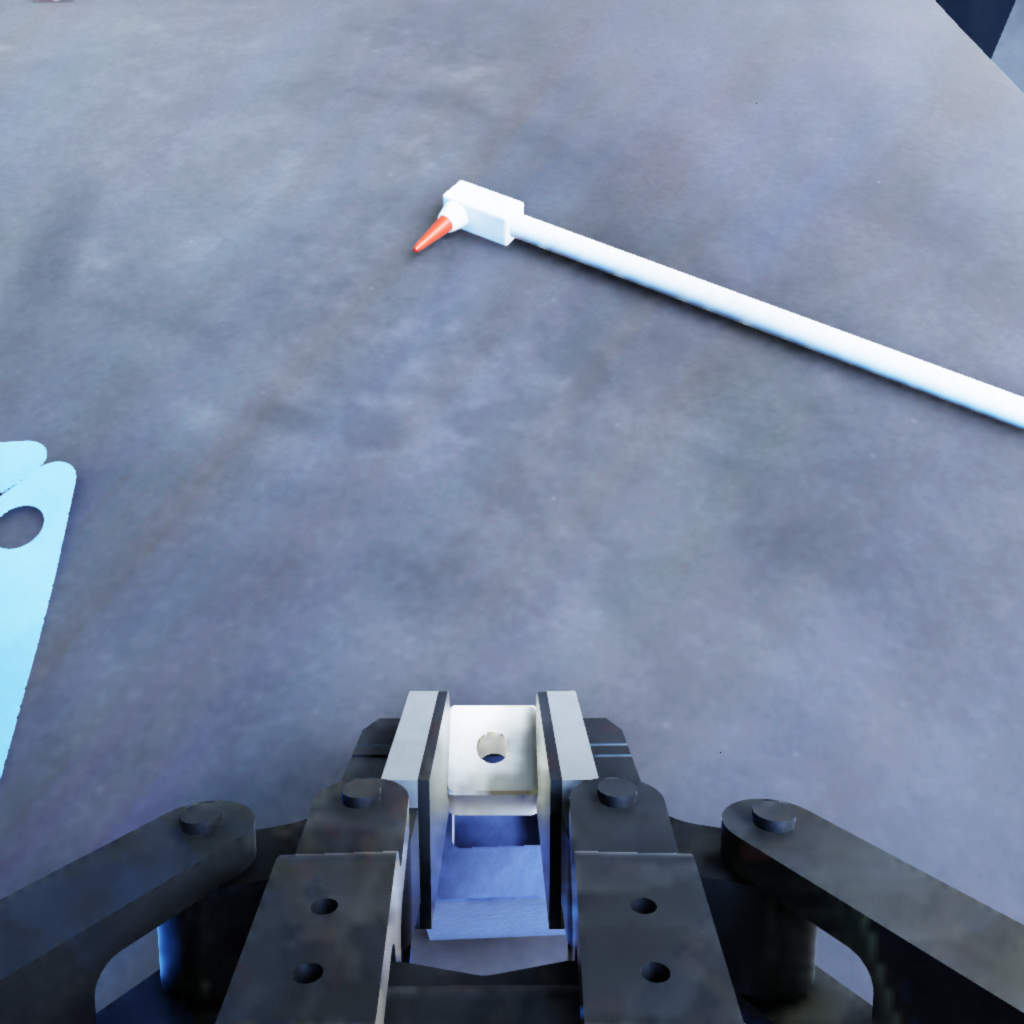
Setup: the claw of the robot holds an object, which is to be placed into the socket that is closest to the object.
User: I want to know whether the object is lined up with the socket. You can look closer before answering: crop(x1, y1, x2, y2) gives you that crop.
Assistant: crop(390, 690, 610, 910)
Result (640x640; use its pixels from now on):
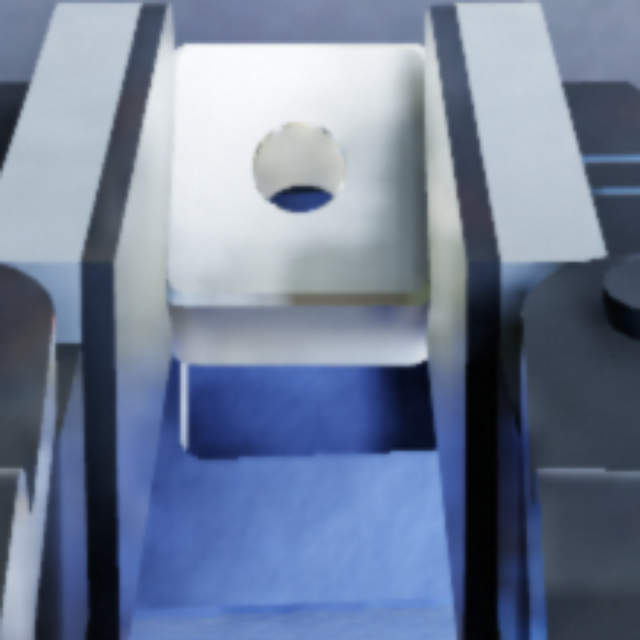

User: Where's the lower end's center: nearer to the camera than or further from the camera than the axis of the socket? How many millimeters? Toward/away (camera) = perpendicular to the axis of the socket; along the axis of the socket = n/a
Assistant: Further, 2.9 mm

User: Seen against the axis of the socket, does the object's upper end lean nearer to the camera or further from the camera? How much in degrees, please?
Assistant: Nearer, 1°

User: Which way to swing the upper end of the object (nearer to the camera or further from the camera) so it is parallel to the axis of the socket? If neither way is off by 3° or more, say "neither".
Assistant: neither

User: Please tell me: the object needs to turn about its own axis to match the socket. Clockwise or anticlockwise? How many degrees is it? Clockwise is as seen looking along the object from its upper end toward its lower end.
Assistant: Anticlockwise, 2°

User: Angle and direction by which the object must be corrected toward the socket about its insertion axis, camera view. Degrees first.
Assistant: 2° counterclockwise

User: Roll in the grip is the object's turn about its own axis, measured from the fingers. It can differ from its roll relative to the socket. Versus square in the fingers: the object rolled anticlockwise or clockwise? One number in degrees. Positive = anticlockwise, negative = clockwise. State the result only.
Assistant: 0

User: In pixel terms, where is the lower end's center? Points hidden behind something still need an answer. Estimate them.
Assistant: (302, 238)

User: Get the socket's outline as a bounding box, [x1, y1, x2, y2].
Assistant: [180, 188, 453, 460]

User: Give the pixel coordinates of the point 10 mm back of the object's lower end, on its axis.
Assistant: (300, 179)

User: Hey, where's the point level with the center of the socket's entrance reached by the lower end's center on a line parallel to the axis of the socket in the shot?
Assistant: (304, 276)
